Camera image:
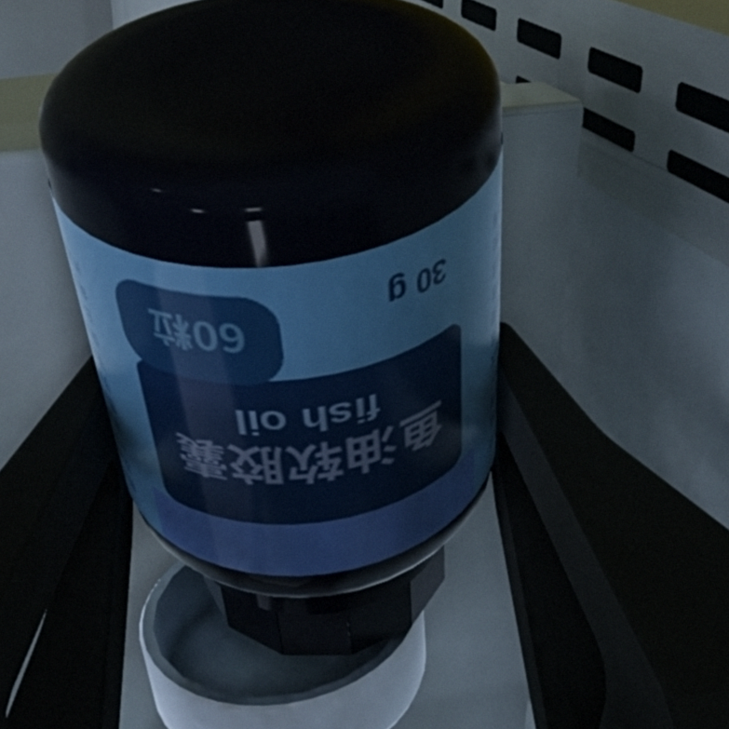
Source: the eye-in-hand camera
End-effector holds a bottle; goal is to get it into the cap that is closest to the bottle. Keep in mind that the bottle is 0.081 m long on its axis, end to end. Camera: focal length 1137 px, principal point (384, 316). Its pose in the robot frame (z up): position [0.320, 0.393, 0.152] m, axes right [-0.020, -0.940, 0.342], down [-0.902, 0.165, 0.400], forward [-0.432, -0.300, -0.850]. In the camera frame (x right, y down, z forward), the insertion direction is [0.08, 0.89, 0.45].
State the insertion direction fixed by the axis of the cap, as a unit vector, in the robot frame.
[-1.00, -0.06, 0.00]
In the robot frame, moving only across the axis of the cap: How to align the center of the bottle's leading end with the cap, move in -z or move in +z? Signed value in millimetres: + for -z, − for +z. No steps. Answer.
-2
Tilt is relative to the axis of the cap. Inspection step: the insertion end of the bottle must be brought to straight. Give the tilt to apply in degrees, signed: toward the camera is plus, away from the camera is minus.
11°
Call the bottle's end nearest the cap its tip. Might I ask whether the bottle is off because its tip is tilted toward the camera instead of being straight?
No
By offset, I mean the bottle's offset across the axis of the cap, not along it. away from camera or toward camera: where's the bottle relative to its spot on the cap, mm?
away from camera, 3 mm
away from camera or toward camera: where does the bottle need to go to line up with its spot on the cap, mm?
toward camera, 3 mm
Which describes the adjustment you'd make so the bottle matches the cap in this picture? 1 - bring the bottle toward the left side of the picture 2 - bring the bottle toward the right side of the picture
1
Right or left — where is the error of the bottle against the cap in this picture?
Right
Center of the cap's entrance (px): (281, 601)
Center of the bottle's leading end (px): (326, 556)
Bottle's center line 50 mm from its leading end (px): (295, 293)
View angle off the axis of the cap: 50°
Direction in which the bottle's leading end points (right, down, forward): [0.05, 0.79, 0.61]
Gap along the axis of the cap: 4 mm
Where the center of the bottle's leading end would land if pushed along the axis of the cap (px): (329, 579)
